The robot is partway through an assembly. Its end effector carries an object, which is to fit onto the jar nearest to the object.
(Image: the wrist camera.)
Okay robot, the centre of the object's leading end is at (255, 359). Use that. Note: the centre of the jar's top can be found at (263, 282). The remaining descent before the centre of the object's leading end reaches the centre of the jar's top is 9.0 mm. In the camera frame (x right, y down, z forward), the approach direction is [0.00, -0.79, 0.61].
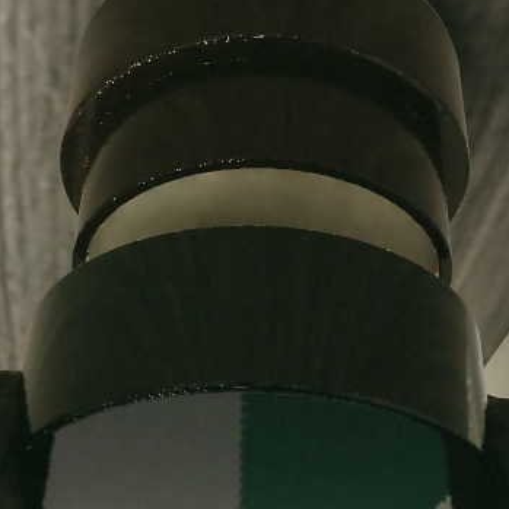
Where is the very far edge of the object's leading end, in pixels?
(252, 457)

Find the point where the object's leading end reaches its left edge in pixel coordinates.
(30, 354)

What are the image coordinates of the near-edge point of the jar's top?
(266, 157)

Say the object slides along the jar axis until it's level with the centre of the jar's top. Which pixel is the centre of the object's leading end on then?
(257, 284)

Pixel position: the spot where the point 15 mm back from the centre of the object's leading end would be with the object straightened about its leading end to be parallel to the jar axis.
(251, 499)

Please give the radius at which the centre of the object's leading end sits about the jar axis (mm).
1 mm
